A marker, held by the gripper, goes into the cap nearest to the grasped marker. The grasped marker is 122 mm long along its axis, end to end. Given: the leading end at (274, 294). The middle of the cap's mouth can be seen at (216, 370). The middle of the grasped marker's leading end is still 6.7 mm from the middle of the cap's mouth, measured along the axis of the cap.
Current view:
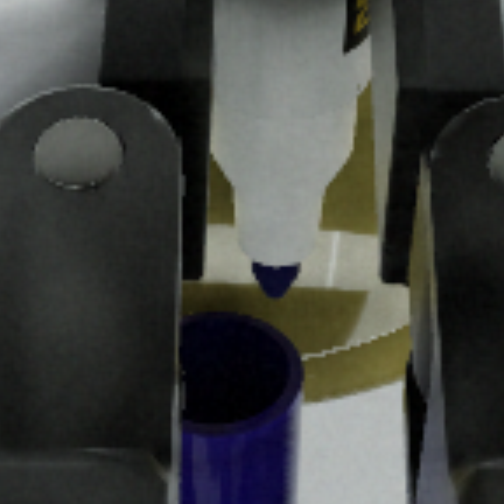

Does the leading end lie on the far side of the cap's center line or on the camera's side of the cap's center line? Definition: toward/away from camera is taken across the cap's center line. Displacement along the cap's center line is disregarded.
far side

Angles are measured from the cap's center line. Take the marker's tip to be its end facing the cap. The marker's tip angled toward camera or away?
away

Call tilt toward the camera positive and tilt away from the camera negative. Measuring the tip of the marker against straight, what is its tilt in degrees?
-7°

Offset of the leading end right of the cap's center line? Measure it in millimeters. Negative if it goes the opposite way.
5.1

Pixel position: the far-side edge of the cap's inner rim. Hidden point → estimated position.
(218, 318)

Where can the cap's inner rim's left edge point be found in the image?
(143, 369)

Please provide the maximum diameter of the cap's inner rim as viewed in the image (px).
146 px

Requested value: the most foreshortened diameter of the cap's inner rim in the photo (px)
104 px

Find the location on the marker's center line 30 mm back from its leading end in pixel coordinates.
(284, 42)

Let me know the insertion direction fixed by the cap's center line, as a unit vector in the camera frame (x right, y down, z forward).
[-0.03, 0.89, 0.45]

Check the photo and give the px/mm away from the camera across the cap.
8.0

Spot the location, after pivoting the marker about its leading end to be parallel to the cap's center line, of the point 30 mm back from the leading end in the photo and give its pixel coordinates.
(281, 16)

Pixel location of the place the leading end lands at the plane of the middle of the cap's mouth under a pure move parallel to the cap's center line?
(273, 351)
